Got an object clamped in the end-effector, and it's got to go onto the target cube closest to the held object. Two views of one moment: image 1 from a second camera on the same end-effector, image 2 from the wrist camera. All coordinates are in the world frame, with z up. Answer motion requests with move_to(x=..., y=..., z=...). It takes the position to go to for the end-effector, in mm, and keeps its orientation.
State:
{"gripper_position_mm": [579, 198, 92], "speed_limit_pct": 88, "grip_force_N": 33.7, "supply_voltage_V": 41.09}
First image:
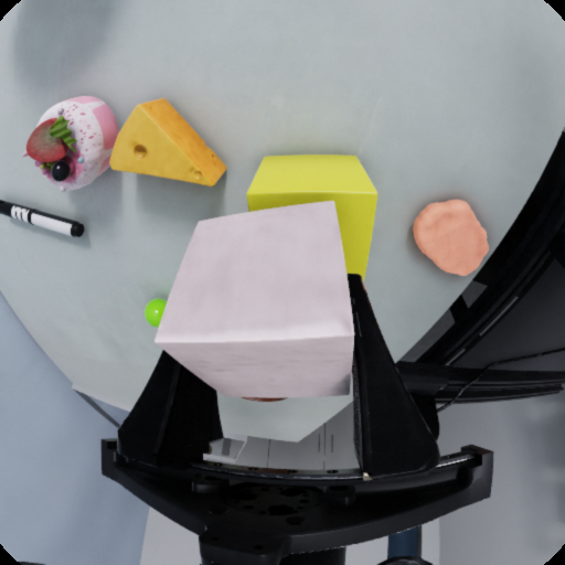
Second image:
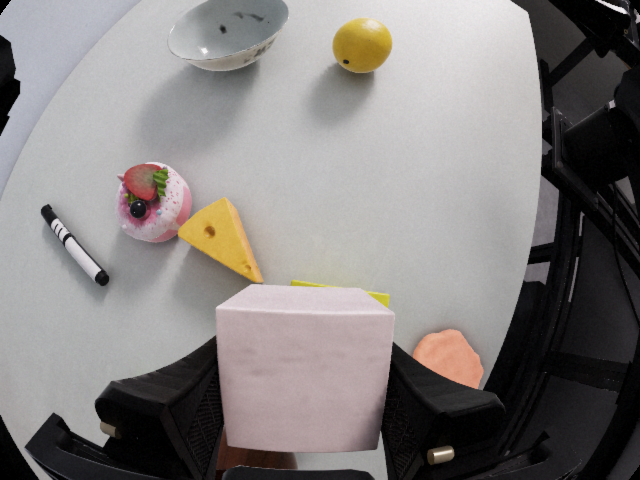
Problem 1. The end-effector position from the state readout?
[579, 198, 92]
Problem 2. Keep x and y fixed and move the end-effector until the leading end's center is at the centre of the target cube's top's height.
move_to(x=579, y=198, z=84)
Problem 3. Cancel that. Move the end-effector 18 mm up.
move_to(x=579, y=198, z=110)
